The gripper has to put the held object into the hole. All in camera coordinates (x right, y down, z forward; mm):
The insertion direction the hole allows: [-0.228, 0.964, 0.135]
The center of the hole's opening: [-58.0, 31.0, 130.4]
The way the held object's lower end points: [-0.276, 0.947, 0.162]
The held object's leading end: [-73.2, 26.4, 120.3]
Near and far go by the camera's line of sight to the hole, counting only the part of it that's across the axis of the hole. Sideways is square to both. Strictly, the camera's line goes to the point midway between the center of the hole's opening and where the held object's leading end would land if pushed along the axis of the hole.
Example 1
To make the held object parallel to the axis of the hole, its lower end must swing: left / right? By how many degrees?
1.9° right
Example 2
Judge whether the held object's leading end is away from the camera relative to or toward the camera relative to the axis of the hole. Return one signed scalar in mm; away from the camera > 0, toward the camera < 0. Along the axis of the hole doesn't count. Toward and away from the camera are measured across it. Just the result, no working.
-2
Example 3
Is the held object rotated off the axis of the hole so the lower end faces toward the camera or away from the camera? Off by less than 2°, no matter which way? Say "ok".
away
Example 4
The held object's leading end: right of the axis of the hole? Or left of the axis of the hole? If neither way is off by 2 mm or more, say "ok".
left
